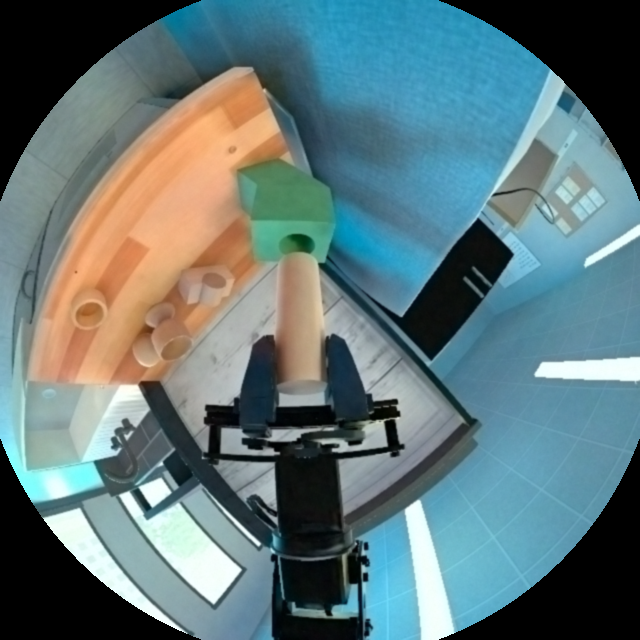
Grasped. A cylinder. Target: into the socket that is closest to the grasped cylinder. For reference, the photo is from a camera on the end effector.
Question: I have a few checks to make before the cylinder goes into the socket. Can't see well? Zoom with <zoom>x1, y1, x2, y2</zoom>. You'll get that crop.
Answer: <zoom>140, 160, 440, 460</zoom>
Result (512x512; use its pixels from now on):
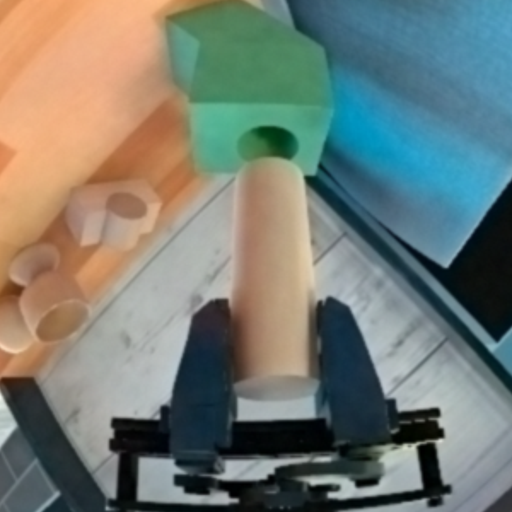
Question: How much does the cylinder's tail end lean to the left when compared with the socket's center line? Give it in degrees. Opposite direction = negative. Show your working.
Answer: Leading end at (269, 182)
50 mm back along its center line: (272, 282)
If it were straight, that would be at (273, 292)
The difference has a component of 0.1 px to the left
At about 2.76 px/mm, that's 0.1 / 2.76 = 0.0 mm
Its tail end leans asin(0.0 / 50) = 0° that way
Answer: 0
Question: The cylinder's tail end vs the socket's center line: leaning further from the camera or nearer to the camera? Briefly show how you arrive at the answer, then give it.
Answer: If it were straight, the cylinder would be seen about 54° from end-on
It's seen about 44° from end-on
Its tail end leans 54 - 44 = 10° nearer to the camera, so its leading end points further from the camera
Answer: Nearer
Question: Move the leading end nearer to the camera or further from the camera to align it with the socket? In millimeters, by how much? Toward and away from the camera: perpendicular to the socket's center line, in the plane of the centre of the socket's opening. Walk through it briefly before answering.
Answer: Leading end at (269, 182), socket at (267, 147)
Gap along the axis ≈ 27.3 mm
Pushed straight in, it lands at (268, 135)
Its miss has a component of 11.4 px nearer to the camera
Scale that way ≈ 1.39 px/mm
Offset = 11.4 / 1.39 = 8.2 mm
Answer: 8.2 mm further
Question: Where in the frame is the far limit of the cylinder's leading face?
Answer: (270, 205)
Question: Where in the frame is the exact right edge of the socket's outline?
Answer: (299, 146)
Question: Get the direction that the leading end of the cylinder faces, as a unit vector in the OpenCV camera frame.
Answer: [-0.08, -0.84, 0.54]
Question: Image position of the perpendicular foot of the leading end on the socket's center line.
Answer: (268, 193)
